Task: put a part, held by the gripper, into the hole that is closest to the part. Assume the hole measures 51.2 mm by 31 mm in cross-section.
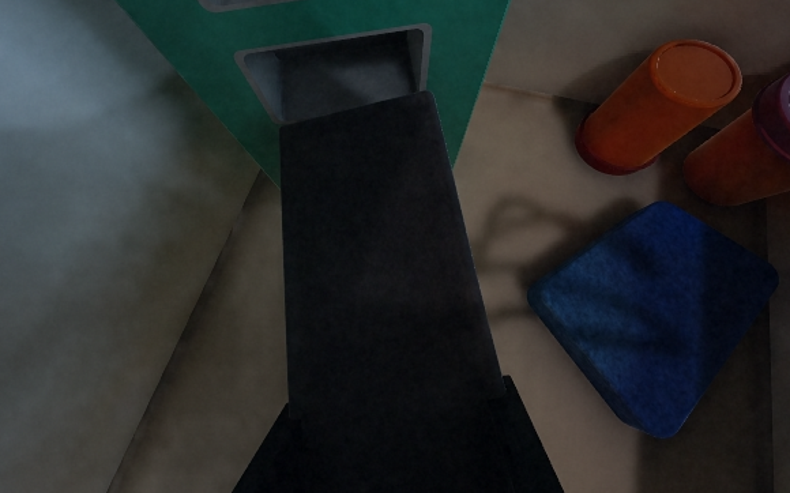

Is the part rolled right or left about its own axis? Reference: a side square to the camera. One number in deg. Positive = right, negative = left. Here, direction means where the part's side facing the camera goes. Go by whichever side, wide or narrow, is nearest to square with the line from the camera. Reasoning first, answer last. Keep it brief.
Across its leading end, its midline runs from (296, 146) to (433, 113)
Square to the camera, that would run from (292, 140) to (433, 121)
So it's rolled about 10° left
Final answer: -10
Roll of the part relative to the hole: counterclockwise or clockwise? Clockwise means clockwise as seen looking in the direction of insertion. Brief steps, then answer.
Across its leading end, its midline runs from (296, 146) to (433, 113)
Matched to the hole, that would run from (293, 141) to (433, 120)
So it's rolled about 8° counterclockwise
Final answer: Counterclockwise
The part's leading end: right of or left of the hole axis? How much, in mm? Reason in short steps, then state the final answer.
Leading end at (363, 130), hole at (341, 81)
Gap along the axis ≈ 11.2 mm
Pushed straight in, it lands at (359, 103)
Its miss has a component of 15.5 px right
Scale that way ≈ 2.98 px/mm
Offset = 15.5 / 2.98 = 5.2 mm
Final answer: Right, 5.2 mm
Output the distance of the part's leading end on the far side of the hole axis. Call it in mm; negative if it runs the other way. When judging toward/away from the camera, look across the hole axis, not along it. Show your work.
Leading end at (363, 130), hole at (341, 81)
Gap along the axis ≈ 11.2 mm
Pushed straight in, it lands at (359, 103)
Its miss has a component of 23.7 px away from the camera
Scale that way ≈ 2.07 px/mm
Offset = 23.7 / 2.07 = 11.4 mm
Final answer: 11.4
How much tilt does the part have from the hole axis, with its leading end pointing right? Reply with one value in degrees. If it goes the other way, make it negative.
-1
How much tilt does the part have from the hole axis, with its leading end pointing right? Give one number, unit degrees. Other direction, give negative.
-1
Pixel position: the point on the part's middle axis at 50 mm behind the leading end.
(383, 275)
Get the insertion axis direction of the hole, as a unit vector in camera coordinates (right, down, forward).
[-0.12, -0.94, 0.32]
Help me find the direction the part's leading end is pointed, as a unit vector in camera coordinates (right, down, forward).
[-0.13, -0.94, 0.33]
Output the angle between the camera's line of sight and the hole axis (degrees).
48°
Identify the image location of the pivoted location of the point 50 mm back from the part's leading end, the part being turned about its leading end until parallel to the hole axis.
(381, 276)
